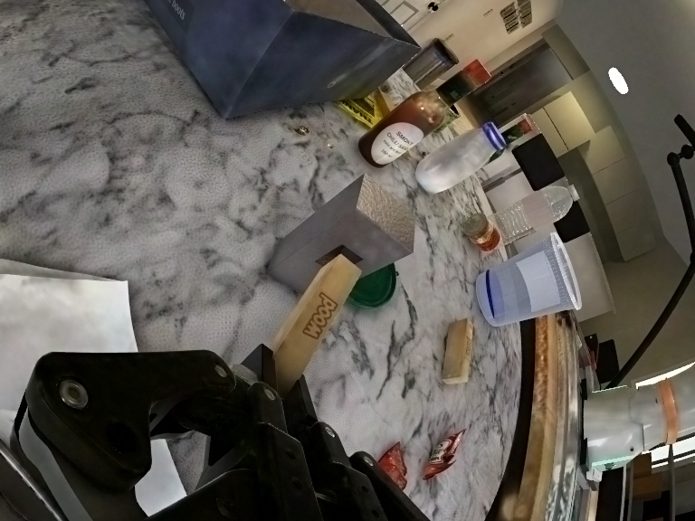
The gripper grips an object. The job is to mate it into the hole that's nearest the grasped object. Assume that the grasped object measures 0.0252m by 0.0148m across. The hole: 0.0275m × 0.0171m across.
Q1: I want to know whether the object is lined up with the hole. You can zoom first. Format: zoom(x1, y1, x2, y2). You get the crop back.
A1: zoom(190, 130, 490, 430)
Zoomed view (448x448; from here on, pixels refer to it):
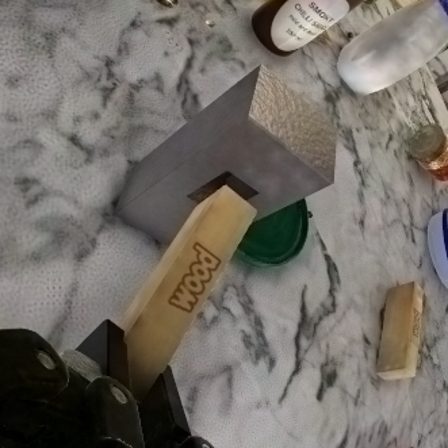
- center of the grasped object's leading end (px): (225, 208)
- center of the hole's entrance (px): (221, 194)
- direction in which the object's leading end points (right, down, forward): [0.45, -0.72, 0.53]
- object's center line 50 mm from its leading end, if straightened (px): (194, 338)
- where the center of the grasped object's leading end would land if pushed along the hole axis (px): (234, 174)

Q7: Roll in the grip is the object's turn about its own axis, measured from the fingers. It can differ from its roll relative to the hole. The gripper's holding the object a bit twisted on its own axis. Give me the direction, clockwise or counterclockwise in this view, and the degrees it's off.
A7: Counterclockwise, 10°

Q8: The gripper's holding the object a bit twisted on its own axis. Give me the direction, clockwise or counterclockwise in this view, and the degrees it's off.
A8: Counterclockwise, 10°

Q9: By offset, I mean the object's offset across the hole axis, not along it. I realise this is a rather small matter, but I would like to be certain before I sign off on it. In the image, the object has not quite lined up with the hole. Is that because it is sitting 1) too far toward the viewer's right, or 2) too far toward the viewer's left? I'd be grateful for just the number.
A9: 1

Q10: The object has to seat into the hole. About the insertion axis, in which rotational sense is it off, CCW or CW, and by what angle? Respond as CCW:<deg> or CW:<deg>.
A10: CCW:9

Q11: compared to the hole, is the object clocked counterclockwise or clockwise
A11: counterclockwise

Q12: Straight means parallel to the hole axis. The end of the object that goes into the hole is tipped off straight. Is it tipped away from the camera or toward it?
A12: toward

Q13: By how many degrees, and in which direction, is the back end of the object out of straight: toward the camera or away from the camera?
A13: 3°, away from the camera

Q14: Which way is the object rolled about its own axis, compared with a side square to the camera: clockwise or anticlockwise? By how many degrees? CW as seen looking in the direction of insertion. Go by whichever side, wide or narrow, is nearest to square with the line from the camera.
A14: clockwise, 13°

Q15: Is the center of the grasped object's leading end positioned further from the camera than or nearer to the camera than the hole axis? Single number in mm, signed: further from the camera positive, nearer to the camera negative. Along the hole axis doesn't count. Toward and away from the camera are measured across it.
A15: -15

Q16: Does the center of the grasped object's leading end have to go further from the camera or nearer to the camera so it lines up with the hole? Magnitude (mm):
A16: further, 15 mm
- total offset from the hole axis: 15 mm
